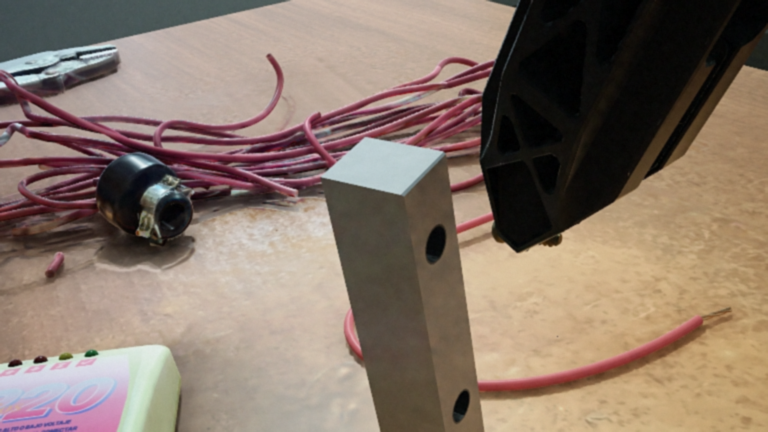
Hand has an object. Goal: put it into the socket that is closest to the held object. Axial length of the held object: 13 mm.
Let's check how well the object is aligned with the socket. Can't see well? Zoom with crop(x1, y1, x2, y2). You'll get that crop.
crop(390, 110, 630, 350)
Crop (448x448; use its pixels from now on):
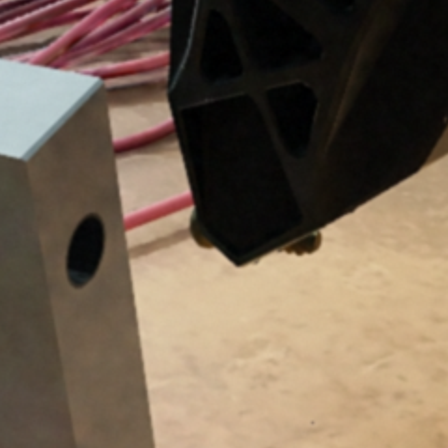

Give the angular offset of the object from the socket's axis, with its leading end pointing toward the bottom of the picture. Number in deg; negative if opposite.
2

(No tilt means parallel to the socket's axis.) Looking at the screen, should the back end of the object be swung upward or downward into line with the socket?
downward

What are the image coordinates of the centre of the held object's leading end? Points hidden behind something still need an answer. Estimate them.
[195, 218]

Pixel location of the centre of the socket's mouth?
[85, 250]

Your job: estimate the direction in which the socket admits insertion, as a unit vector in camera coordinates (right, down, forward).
[-0.83, -0.20, 0.52]

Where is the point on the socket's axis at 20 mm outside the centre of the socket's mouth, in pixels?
[258, 294]

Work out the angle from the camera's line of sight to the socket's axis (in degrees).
62°

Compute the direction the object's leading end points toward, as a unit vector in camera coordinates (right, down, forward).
[-0.82, -0.17, 0.55]

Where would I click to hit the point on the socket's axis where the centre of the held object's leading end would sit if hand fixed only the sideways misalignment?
[184, 275]

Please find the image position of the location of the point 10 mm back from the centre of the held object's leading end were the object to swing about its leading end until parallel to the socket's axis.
[286, 239]

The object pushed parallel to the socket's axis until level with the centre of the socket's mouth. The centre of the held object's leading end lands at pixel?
[96, 195]
